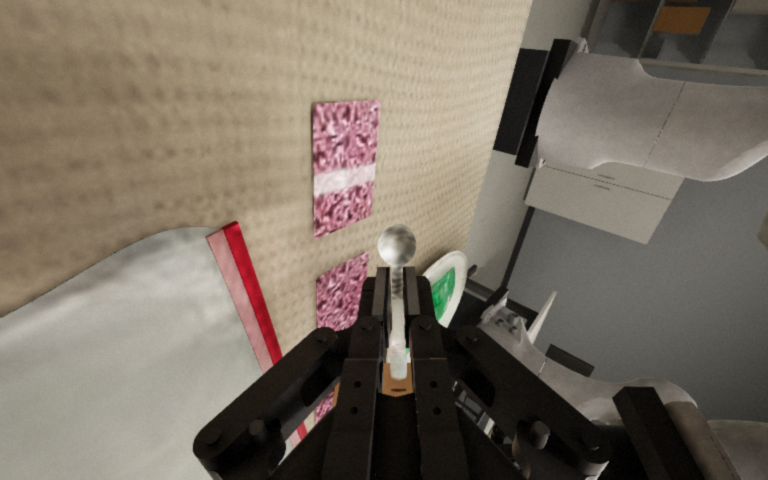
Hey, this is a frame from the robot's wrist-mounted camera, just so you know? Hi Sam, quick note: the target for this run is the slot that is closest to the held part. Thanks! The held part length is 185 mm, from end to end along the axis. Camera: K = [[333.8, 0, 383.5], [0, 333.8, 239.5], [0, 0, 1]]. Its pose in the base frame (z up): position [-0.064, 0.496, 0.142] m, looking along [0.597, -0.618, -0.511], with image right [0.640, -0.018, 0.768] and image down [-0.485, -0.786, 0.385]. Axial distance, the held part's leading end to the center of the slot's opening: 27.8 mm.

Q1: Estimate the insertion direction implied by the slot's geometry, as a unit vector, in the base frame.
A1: [0.06, -1.00, 0.00]

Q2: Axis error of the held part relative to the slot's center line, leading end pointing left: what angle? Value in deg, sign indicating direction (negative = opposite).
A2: 1

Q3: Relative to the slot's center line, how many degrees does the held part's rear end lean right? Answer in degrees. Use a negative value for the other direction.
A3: 1

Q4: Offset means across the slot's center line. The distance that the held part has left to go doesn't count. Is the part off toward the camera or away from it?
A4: toward

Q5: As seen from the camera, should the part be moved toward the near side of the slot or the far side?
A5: far

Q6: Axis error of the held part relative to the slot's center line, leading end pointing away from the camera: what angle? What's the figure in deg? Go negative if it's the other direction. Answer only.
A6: 7

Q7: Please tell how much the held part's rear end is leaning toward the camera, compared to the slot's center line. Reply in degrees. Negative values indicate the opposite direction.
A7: 7

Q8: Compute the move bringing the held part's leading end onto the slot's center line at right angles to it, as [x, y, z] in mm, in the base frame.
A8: [2.3, 0.1, -3.1]

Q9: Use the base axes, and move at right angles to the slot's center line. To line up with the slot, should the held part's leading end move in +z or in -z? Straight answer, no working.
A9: -z

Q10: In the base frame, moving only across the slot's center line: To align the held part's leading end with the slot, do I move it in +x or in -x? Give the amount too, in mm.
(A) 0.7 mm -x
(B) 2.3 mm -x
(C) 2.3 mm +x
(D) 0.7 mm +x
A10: C
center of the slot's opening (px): [398, 390]
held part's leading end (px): [398, 379]
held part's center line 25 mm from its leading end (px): [398, 367]
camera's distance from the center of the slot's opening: 32.9 cm
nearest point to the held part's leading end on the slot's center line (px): [397, 375]
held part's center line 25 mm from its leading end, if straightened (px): [397, 364]
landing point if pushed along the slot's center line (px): [399, 394]
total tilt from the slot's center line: 7°
